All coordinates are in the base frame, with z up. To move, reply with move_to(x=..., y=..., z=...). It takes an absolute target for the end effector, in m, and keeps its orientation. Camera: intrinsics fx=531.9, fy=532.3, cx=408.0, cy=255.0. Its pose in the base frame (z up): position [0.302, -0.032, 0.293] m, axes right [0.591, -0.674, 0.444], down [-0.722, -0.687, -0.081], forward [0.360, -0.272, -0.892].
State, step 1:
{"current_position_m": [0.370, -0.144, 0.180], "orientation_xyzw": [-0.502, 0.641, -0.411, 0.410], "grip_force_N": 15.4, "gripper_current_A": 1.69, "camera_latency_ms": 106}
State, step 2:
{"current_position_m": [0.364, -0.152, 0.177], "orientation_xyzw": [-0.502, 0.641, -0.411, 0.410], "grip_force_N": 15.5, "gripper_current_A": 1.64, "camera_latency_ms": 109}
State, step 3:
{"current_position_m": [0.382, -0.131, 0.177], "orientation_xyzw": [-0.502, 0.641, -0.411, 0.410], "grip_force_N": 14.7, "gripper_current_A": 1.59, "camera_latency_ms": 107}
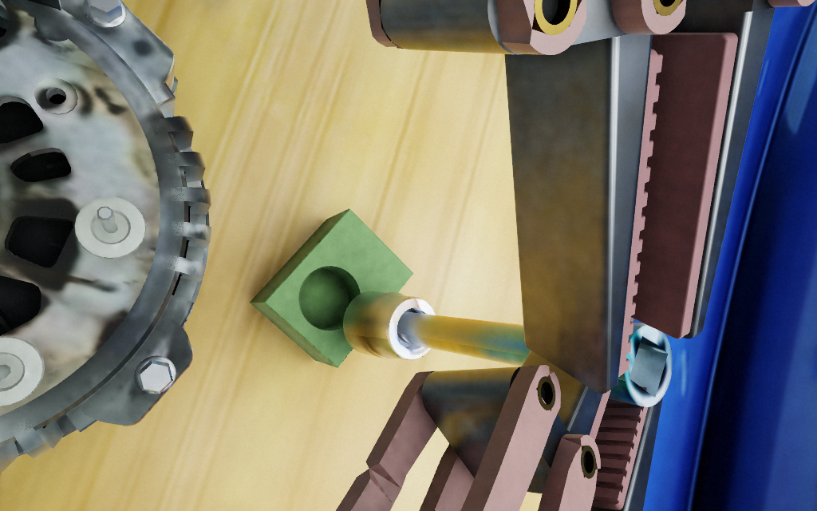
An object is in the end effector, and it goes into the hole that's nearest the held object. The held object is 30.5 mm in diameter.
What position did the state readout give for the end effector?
[0.382, -0.131, 0.177]
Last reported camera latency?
107 ms
